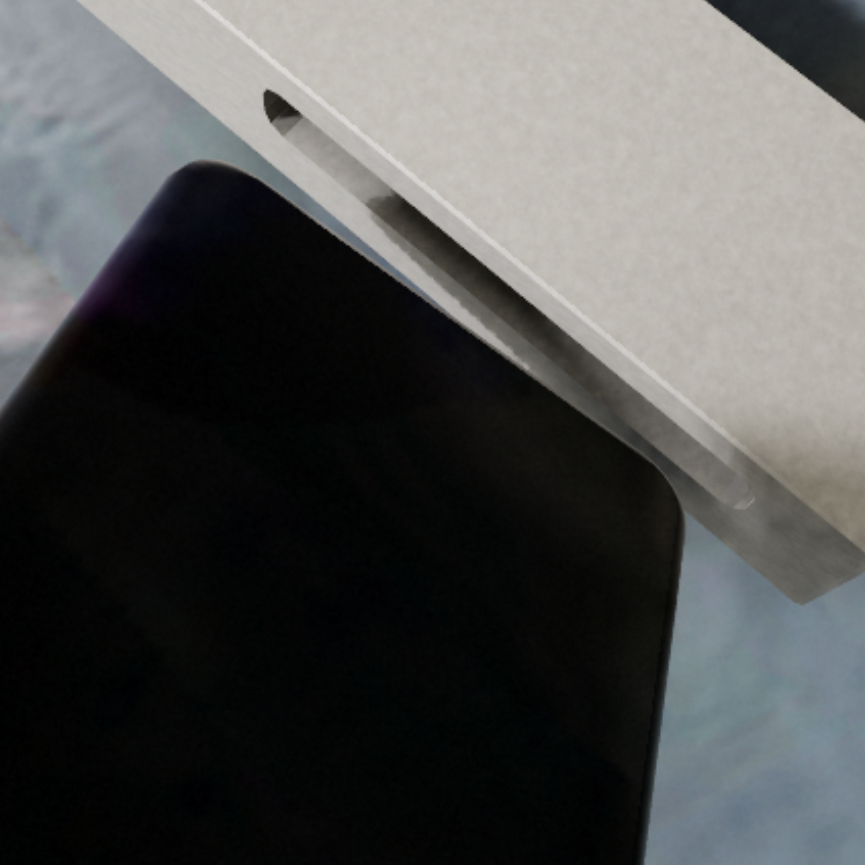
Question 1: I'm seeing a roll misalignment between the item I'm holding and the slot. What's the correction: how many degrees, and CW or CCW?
14° CCW

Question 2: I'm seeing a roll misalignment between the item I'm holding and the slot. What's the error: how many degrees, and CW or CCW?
14° CW

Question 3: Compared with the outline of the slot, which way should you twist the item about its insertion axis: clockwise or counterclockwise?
Twist it counterclockwise.

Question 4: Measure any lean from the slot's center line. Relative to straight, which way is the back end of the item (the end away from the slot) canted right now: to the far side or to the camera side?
Camera side

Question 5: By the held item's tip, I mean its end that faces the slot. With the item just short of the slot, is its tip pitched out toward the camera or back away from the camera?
Back away from the camera

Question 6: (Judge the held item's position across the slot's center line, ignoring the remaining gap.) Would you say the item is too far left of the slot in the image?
Yes

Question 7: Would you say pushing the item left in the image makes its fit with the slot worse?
Yes

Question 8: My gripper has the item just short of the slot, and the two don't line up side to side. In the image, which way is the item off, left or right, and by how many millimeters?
Left, 2.4 mm

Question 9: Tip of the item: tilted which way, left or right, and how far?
13° to the left

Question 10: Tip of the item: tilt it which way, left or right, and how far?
13° to the right
